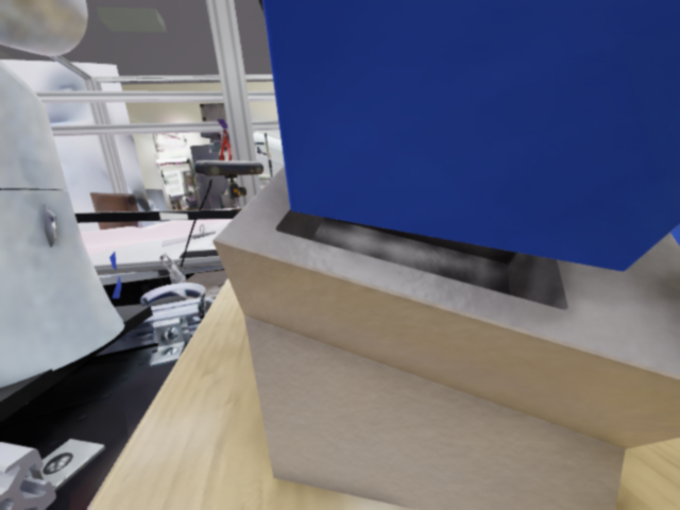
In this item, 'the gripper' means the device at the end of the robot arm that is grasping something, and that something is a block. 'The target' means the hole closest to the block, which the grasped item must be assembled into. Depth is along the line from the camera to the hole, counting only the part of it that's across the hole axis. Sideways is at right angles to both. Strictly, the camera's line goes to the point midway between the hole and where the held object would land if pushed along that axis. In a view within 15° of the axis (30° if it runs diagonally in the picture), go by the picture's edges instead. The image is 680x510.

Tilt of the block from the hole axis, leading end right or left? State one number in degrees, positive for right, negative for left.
1.0
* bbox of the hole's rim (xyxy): [273, 164, 569, 311]
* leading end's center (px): (442, 194)
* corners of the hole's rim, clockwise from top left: (324, 164), (545, 211), (569, 311), (273, 230)

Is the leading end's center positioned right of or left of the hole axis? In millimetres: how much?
right, 3.8 mm

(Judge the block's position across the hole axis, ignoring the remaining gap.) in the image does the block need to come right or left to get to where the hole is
left

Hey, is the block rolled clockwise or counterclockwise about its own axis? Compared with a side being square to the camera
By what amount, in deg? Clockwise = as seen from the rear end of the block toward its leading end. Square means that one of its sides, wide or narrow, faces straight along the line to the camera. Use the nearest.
counterclockwise, 9.5°
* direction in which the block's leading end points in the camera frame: [-0.02, 0.69, 0.72]
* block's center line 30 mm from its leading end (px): (498, 29)

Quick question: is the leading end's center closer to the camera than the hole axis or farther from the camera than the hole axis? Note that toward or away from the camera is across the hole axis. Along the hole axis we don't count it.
closer

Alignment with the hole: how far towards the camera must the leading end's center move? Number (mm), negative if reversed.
-1.3
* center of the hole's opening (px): (417, 220)

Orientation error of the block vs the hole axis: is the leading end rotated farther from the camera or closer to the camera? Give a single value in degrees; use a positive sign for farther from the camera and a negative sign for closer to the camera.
-0.7
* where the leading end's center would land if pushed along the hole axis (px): (431, 227)

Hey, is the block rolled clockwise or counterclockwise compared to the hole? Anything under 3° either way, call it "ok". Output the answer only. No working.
counterclockwise

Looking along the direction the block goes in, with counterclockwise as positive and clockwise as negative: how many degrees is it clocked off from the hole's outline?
4.7°
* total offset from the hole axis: 4.0 mm
